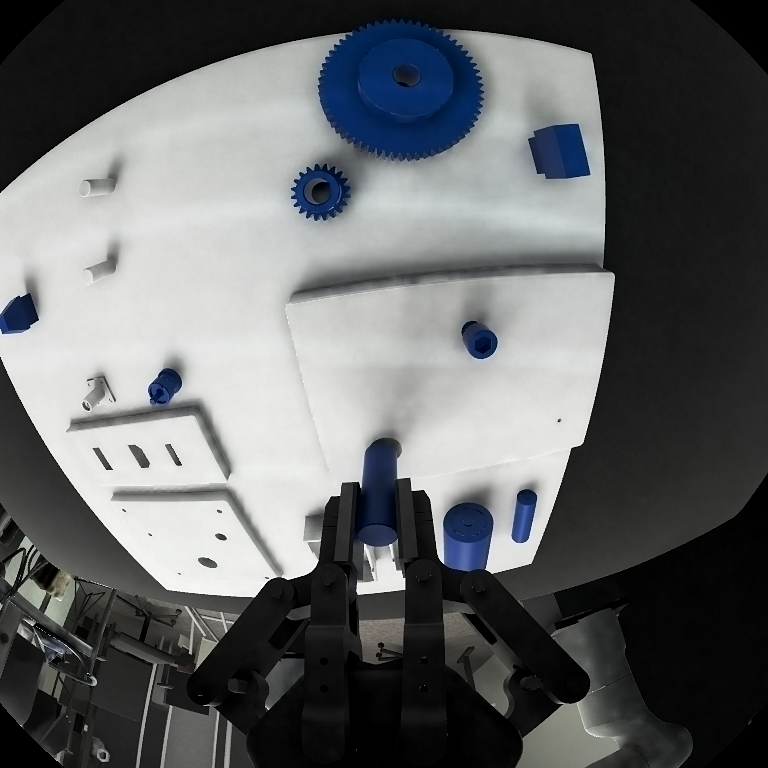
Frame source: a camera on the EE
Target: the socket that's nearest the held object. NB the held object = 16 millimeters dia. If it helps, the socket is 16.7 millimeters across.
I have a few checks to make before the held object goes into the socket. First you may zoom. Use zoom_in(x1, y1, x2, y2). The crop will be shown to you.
zoom_in(310, 370, 490, 550)
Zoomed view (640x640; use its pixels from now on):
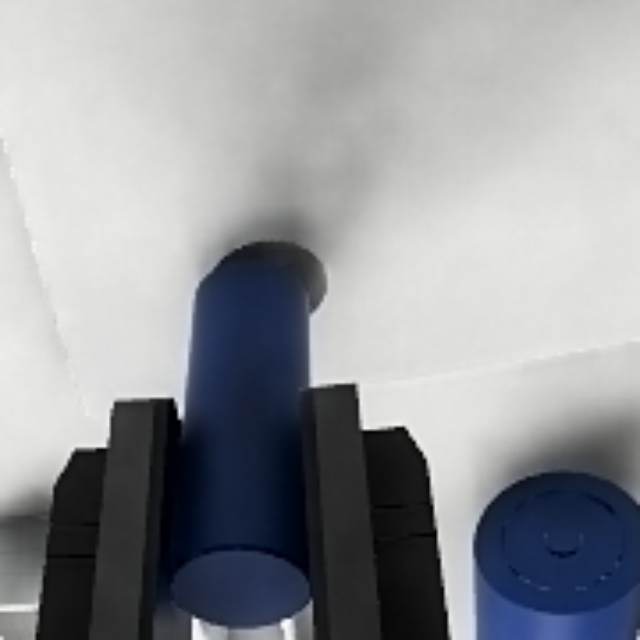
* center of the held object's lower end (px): [251, 302]
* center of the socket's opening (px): [268, 287]
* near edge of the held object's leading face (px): [246, 257]
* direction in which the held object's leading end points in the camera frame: [0.02, -0.48, 0.87]
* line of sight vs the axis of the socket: 41 deg
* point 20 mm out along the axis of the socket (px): [280, 388]
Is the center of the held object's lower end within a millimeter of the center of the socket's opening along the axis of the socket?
no
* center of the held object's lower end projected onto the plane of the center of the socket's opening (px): [249, 284]
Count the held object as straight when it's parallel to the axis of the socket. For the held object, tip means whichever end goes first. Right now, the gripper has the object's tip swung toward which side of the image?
Right
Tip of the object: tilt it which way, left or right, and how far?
5° to the left
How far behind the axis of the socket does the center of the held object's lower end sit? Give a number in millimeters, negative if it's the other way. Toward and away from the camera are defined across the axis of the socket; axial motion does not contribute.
-1
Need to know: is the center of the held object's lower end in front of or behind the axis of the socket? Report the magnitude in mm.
in front, 1 mm
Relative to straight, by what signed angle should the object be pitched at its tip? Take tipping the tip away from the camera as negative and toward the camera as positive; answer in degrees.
+2°
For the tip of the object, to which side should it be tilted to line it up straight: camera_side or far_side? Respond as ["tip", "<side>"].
["tip", "camera_side"]
